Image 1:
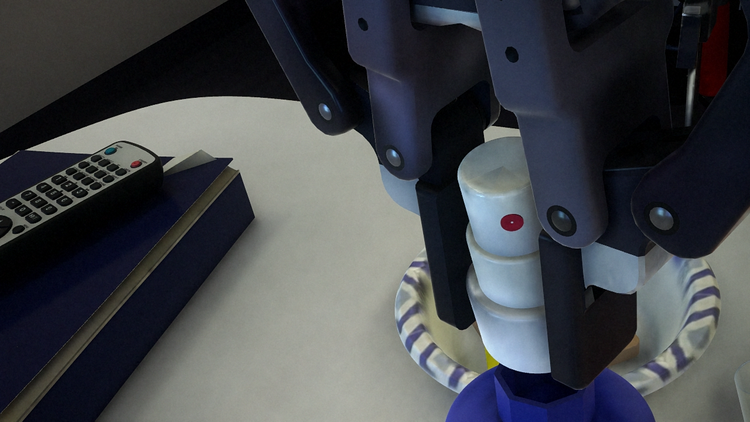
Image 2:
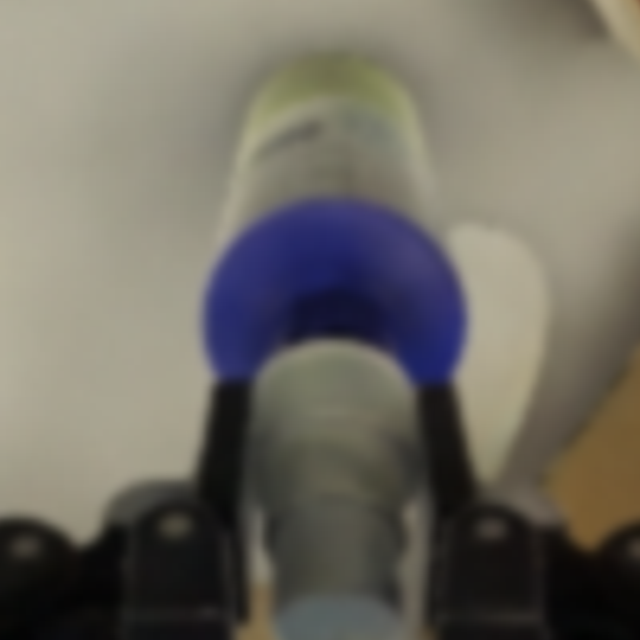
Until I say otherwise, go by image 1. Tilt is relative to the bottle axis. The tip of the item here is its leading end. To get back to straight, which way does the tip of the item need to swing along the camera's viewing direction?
Toward the camera
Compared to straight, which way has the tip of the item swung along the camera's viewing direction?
Away from the camera
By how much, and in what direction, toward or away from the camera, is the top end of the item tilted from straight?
7° toward the camera
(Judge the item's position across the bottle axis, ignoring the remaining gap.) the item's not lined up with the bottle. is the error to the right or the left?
to the right
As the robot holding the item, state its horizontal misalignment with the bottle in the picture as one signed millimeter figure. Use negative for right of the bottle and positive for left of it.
-0.8 mm
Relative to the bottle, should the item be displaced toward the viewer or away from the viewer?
Toward the viewer
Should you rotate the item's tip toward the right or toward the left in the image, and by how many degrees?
Toward the left, 6°
